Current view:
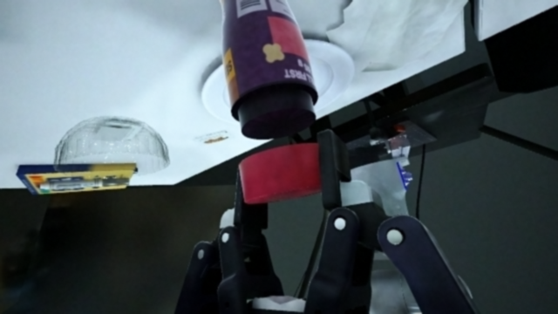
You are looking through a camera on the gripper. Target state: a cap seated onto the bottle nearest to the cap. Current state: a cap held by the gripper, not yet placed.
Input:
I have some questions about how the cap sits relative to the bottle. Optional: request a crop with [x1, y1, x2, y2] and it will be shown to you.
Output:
[210, 90, 350, 230]
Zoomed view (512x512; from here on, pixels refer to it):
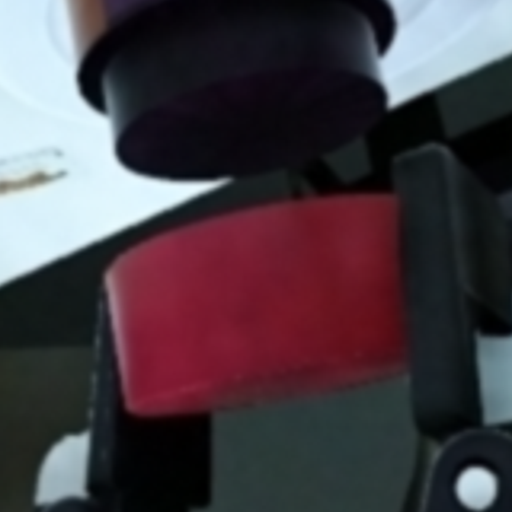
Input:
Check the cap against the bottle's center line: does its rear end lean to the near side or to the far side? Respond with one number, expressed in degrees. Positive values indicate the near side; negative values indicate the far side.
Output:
0
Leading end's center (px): (274, 250)
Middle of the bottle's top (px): (252, 132)
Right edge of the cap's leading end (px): (440, 218)
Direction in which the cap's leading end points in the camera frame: [-0.18, -0.95, 0.24]
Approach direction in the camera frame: [-0.19, -0.95, 0.24]
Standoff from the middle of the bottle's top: 18.7 mm
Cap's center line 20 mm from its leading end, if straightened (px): (302, 384)
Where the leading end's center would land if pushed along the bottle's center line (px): (250, 133)
